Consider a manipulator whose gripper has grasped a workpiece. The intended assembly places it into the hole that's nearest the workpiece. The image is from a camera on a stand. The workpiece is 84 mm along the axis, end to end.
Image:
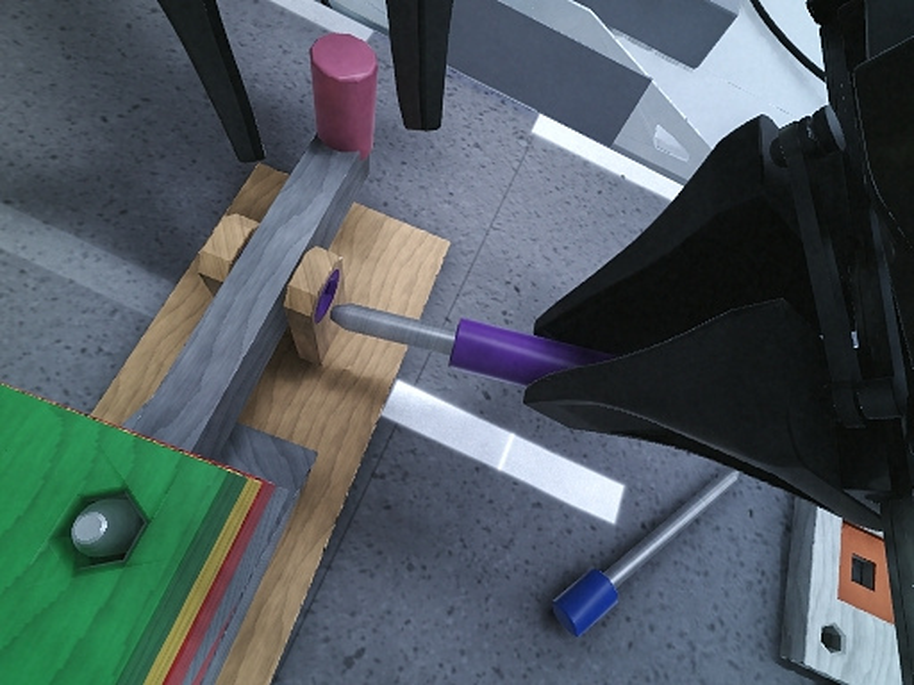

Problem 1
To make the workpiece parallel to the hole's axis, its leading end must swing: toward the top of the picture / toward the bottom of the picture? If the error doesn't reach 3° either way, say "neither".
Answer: Up

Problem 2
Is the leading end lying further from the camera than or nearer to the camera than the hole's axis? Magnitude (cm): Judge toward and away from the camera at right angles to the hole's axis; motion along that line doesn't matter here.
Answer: Can't tell exactly from this view: somewhere between 0.7 cm nearer and 0.3 cm further. A closer look or another angle would help.

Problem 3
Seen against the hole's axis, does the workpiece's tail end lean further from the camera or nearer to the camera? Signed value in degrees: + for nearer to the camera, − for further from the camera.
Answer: 4.2

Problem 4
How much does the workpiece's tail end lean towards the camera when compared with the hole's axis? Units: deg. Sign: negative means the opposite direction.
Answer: 4.2

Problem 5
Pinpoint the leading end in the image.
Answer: (332, 312)

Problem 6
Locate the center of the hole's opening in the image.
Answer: (326, 296)

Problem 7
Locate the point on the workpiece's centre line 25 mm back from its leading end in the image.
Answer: (416, 333)

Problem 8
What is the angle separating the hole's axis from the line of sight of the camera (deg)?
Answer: 78.0

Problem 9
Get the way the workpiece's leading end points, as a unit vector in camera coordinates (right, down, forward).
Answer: [-0.97, -0.24, 0.00]

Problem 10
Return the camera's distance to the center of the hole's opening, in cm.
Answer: 14.3 cm

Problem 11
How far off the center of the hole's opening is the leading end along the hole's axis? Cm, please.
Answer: 0.3 cm

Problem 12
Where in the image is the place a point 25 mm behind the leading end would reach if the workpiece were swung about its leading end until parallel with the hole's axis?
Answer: (413, 345)

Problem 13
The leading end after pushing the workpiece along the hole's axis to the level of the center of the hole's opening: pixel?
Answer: (320, 308)
